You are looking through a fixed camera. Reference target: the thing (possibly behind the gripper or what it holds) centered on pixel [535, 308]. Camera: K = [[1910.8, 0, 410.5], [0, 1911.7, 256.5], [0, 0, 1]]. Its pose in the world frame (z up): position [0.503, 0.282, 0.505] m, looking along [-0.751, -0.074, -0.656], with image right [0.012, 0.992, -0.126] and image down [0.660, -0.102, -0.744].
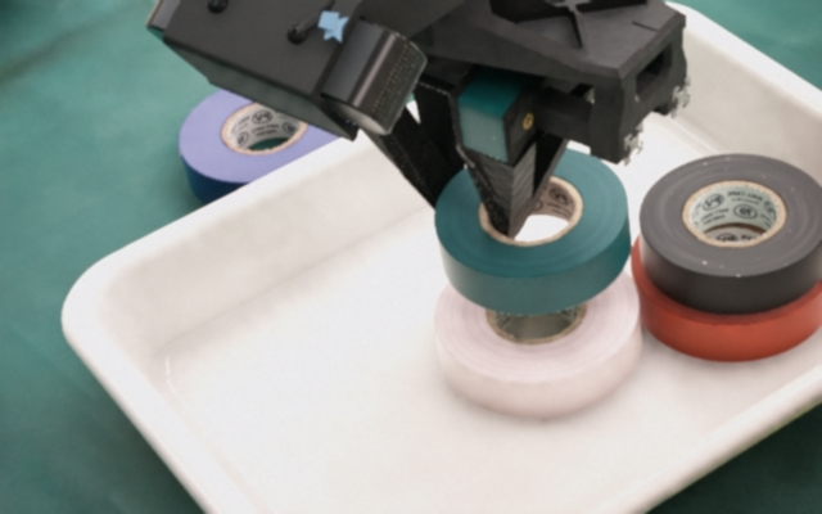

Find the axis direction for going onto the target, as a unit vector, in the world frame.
[0.00, 0.00, -1.00]
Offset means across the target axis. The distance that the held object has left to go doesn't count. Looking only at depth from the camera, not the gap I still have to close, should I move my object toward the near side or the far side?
Toward the near side.
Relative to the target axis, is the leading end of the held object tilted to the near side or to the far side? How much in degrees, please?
2° to the far side
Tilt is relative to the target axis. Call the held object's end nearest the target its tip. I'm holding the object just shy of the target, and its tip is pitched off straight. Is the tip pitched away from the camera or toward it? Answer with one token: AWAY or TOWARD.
AWAY
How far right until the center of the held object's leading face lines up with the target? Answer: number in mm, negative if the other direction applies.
-2.5
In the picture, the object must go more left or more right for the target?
More left
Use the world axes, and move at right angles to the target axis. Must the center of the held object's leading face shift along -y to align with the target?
Yes
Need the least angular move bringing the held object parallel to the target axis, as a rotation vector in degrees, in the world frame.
[-1, -2, 0]
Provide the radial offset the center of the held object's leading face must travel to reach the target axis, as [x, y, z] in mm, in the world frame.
[10.7, -2.3, 0.0]
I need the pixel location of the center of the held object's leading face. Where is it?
(535, 246)
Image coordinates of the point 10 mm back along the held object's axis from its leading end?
(532, 227)
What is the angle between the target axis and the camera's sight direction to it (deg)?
47
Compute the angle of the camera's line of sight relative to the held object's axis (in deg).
46
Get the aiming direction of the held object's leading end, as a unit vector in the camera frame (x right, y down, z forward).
[0.14, 0.71, 0.68]
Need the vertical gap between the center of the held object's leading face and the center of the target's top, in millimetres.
20.4
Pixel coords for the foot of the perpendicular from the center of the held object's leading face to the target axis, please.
(531, 267)
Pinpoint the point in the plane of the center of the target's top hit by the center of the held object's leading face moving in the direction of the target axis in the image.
(540, 287)
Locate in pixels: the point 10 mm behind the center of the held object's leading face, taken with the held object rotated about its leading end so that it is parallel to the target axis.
(533, 226)
